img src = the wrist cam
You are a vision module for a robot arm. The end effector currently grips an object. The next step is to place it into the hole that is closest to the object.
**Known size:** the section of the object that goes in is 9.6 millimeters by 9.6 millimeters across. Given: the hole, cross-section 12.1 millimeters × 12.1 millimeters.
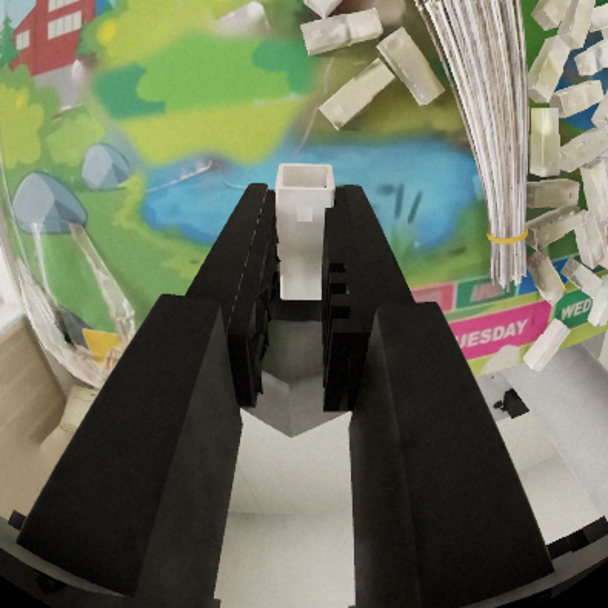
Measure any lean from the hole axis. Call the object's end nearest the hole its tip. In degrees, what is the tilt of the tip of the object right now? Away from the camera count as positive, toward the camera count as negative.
+3°

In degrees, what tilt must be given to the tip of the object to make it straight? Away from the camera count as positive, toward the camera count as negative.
-3°
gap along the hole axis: 5.4 mm

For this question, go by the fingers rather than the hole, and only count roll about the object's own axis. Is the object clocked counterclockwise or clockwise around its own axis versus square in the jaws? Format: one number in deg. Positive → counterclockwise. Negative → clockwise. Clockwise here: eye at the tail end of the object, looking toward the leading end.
1

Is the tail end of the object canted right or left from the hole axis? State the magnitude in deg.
1° right
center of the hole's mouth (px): (295, 301)
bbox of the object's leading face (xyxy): [280, 270, 324, 300]
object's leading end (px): (302, 284)

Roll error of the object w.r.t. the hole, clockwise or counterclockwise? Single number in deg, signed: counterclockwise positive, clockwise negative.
1
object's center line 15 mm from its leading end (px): (304, 228)
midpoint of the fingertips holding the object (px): (304, 222)

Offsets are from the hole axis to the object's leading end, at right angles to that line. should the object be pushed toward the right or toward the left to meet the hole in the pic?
toward the left

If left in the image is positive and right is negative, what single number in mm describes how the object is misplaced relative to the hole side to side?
-1.5 mm

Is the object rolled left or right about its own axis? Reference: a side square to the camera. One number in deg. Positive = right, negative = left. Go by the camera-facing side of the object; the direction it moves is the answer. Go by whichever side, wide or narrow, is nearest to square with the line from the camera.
0
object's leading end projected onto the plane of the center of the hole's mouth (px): (302, 302)
